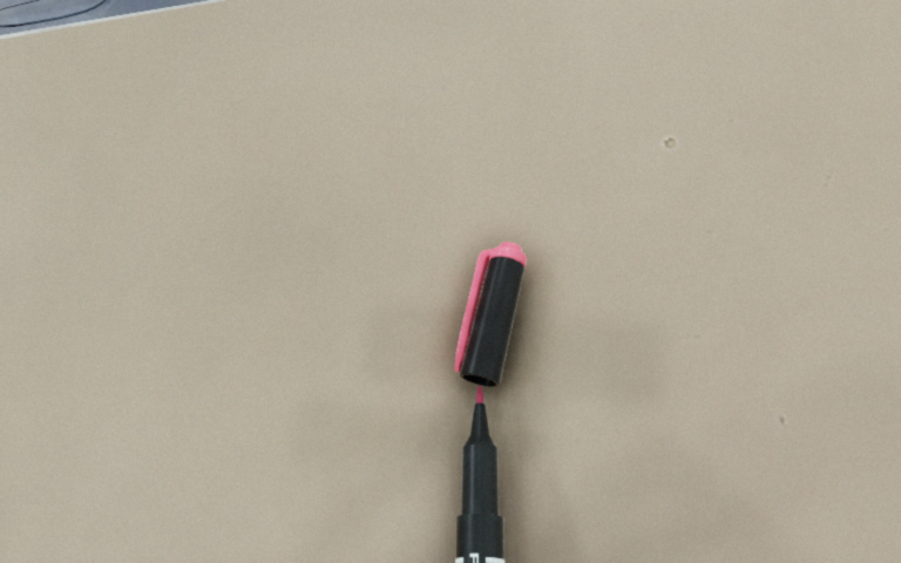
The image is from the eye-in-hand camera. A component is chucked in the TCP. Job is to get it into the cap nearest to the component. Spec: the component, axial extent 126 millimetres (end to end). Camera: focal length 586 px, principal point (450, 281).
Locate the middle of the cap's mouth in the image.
(479, 380)
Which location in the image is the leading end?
(479, 385)
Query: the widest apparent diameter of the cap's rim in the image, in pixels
34
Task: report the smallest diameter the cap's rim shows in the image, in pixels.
8
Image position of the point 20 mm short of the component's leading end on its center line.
(480, 466)
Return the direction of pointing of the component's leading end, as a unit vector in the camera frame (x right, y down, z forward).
[0.03, -0.85, 0.52]
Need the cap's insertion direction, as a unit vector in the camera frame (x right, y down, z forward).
[0.24, -0.90, 0.37]
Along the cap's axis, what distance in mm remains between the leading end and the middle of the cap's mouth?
1.7 mm
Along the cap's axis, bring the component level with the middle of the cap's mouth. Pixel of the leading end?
(481, 379)
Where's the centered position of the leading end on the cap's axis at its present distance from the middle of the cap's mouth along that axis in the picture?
(477, 386)
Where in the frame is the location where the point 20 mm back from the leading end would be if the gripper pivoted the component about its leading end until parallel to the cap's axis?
(460, 466)
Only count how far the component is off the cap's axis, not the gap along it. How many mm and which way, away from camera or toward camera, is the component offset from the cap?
2.1 mm toward the camera.
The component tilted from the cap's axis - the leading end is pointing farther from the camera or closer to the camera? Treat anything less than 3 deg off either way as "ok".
Farther
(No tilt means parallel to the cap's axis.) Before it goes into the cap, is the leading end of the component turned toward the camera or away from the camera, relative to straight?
away
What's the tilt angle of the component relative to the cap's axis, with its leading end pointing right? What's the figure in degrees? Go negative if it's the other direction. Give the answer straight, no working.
-13
